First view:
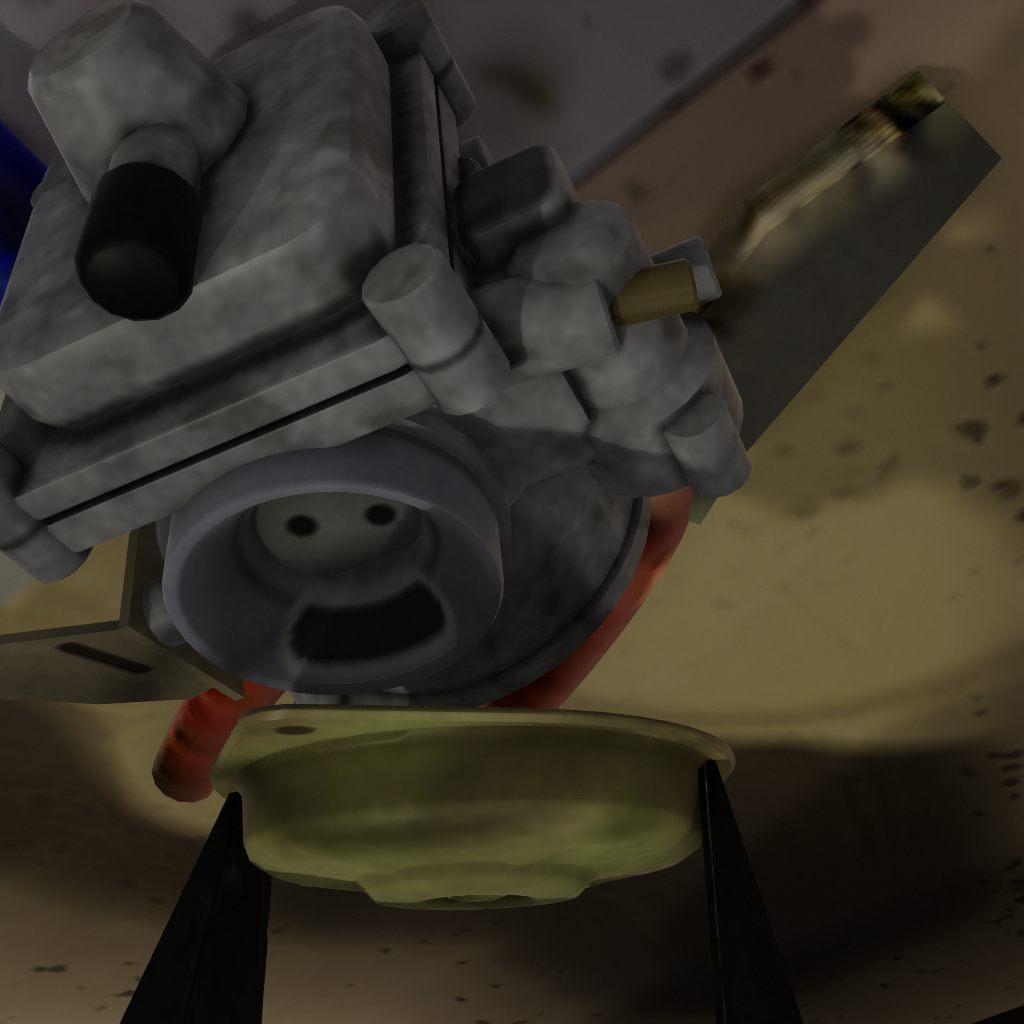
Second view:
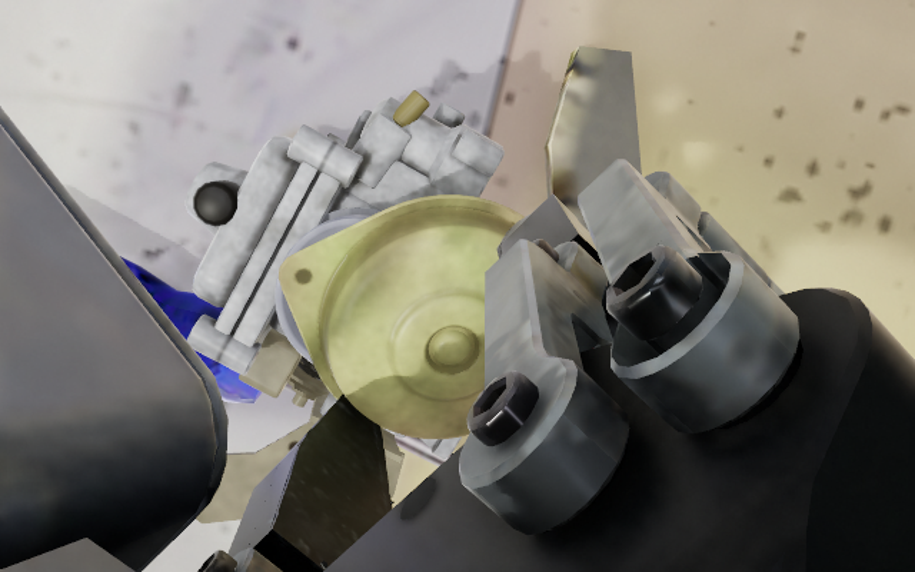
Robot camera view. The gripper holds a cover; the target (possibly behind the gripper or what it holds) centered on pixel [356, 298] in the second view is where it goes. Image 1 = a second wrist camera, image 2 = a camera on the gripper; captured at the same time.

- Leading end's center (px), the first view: x=474, y=774
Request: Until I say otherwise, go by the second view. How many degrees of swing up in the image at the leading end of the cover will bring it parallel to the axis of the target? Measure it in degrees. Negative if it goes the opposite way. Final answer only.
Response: -17
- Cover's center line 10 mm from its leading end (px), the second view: x=451, y=345
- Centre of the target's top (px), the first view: x=336, y=600
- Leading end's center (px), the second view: x=442, y=321
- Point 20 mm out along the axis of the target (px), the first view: x=333, y=773
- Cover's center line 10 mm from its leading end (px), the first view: x=477, y=876
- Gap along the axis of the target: 13.7 mm
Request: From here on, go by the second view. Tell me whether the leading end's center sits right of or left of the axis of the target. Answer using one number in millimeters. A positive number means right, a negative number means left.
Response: 17.9
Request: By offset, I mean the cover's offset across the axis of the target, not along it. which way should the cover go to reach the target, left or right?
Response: left
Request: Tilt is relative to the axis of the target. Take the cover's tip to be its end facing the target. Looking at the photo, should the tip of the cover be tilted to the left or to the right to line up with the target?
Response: To the right.
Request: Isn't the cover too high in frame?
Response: No
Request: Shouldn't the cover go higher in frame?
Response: Yes
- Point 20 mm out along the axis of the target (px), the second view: x=347, y=313
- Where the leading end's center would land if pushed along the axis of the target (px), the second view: x=441, y=310
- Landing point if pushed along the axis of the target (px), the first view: x=466, y=664
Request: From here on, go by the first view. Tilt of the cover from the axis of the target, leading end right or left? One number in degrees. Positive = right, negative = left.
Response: 2
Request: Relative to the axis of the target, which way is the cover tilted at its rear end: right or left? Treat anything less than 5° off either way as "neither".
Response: neither
